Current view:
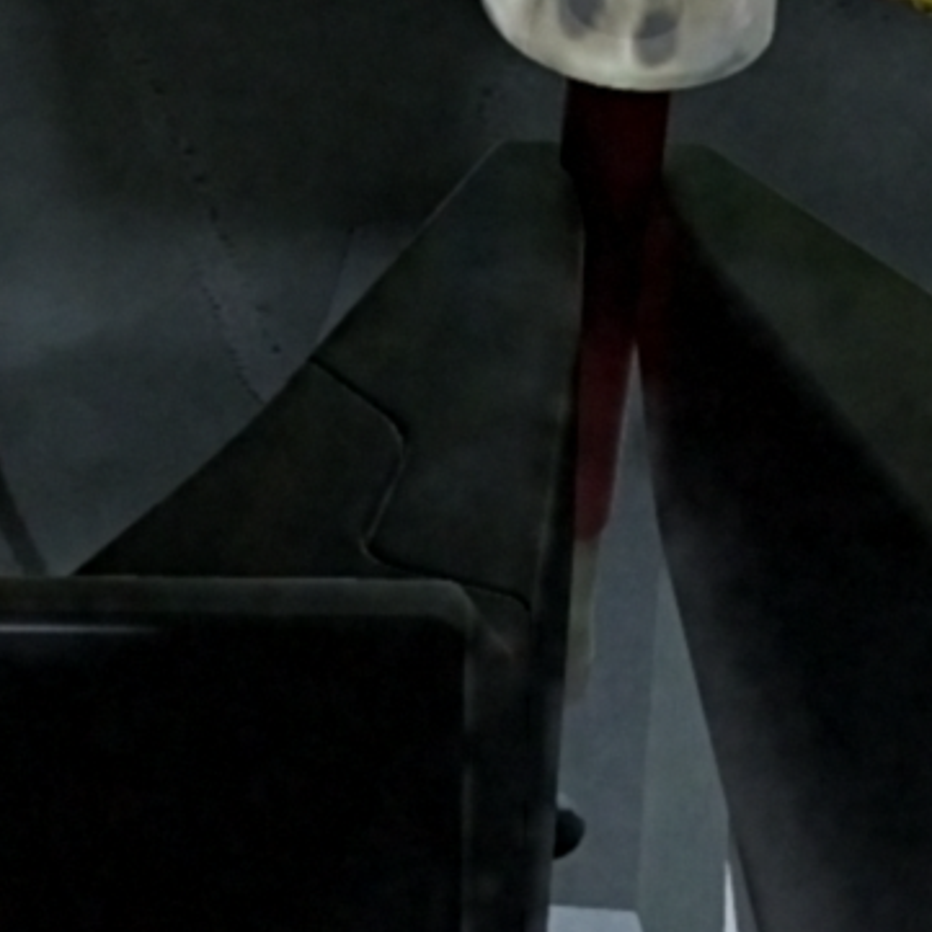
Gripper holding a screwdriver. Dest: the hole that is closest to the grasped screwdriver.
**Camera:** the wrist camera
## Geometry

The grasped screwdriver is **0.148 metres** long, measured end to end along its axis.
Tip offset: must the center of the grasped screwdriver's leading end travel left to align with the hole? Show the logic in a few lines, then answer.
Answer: Leading end at (559, 707), hole at (545, 824)
Gap along the axis ≈ 13.6 mm
Pushed straight in, it lands at (590, 819)
Its miss has a component of 44.3 px right
Scale that way ≈ 13.26 px/mm
Offset = 44.3 / 13.26 = 3.3 mm
Answer: Yes

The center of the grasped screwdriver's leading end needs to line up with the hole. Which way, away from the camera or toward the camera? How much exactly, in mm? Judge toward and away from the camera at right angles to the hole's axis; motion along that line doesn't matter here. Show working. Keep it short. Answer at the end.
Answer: Leading end at (559, 707), hole at (545, 824)
Gap along the axis ≈ 13.6 mm
Pushed straight in, it lands at (590, 819)
Its miss has a component of 9.9 px toward the camera
Scale that way ≈ 13.15 px/mm
Offset = 9.9 / 13.15 = 0.8 mm
Answer: Away, 0.8 mm

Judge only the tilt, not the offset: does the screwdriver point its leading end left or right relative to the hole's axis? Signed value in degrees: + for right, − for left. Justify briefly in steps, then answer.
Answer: Leading end at (559, 707)
50 mm back along its center line: (608, 230)
If it were straight, that would be at (415, 185)
The difference has a component of 167.5 px right
At about 17.08 px/mm, that's 167.5 / 17.08 = 9.8 mm
Its tail end leans asin(9.8 / 50) = 11° that way, so its leading end points left
Answer: -11

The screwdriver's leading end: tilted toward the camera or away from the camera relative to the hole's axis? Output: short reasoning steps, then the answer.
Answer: Leading end at (559, 707)
50 mm back along its center line: (608, 230)
If it were straight, that would be at (415, 185)
The difference has a component of 81.0 px toward the camera
At about 11.89 px/mm, that's 81.0 / 11.89 = 6.8 mm
Its tail end leans asin(6.8 / 50) = 8° that way, so its leading end points away from the camera
Answer: Away
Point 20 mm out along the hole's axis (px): (496, 656)
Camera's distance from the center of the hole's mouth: 15.9 cm
